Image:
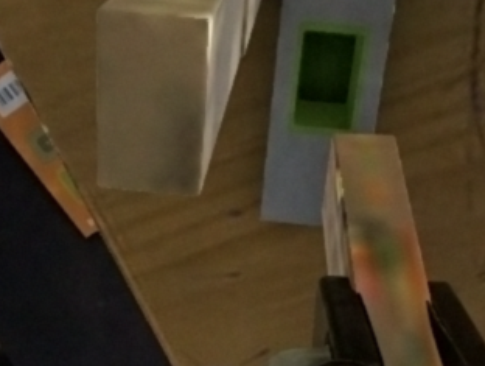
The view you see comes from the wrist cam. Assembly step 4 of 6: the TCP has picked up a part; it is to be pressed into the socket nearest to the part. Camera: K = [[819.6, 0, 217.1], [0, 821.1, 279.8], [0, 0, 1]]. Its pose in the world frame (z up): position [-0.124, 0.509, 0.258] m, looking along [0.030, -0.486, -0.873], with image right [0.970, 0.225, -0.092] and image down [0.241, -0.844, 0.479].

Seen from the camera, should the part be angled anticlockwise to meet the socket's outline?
No

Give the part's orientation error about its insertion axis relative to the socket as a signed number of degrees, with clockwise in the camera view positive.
-2°
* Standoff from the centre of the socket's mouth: 30.7 mm
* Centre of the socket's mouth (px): x=327, y=81

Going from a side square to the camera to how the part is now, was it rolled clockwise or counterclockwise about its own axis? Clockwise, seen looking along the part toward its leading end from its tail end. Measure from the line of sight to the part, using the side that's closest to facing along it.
Clockwise

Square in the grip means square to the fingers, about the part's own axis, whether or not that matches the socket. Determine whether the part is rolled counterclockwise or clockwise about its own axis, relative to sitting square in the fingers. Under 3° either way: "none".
none

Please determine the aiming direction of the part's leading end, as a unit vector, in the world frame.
[-0.11, 0.25, -0.96]
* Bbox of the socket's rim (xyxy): [293, 30, 364, 130]

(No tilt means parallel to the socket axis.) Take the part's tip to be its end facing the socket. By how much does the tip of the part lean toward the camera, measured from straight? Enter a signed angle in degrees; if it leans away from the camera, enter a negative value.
16°

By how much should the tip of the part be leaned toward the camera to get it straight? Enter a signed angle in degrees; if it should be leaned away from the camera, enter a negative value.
-16°

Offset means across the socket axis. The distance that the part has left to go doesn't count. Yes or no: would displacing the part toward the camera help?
Yes
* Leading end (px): x=356, y=174

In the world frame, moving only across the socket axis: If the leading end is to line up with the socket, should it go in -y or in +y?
+y
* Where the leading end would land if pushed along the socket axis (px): x=350, y=134

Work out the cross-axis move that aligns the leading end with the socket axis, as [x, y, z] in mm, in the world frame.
[-10.5, 13.0, 0.0]
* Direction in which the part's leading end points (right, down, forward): [0.04, -0.70, 0.71]
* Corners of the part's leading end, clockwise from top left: x=332, y=131, x=395, y=133, x=379, y=214, x=321, y=212
